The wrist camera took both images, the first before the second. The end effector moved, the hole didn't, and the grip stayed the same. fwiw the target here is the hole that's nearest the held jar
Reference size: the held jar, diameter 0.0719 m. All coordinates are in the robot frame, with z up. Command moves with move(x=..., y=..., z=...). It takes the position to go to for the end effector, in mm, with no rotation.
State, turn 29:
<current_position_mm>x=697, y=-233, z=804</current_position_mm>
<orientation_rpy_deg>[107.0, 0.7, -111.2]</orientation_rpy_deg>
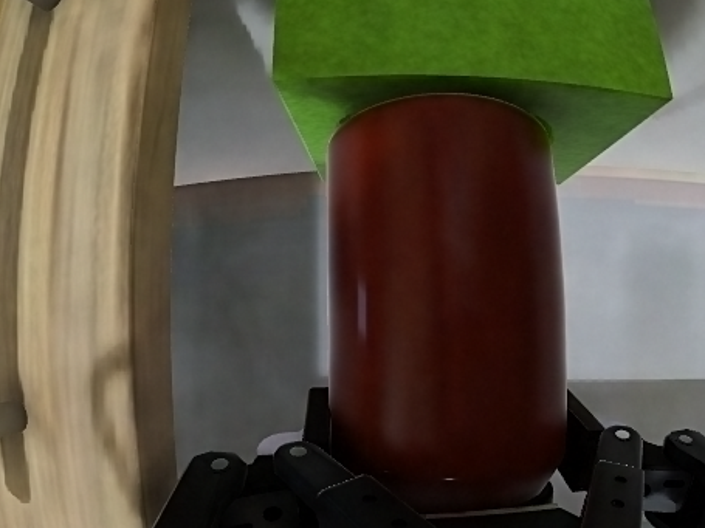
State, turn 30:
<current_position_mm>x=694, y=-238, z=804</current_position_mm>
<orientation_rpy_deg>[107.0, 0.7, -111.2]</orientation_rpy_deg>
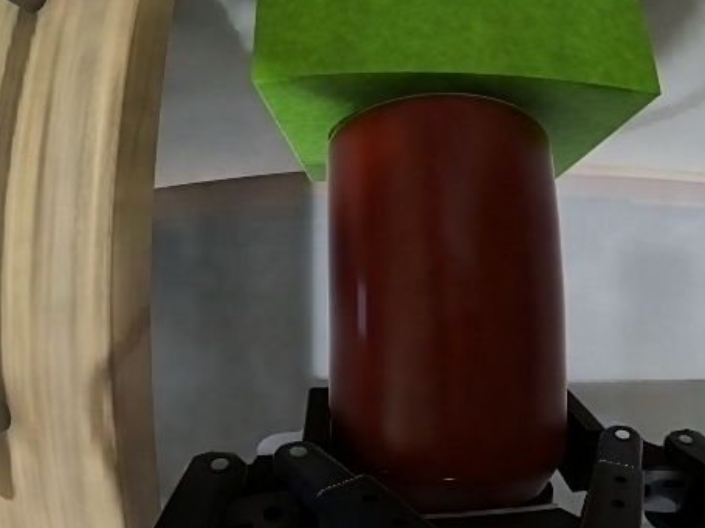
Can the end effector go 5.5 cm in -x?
move(x=639, y=-238, z=804)

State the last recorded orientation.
[107.0, 0.7, -111.2]

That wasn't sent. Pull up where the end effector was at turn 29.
x=697, y=-233, z=804
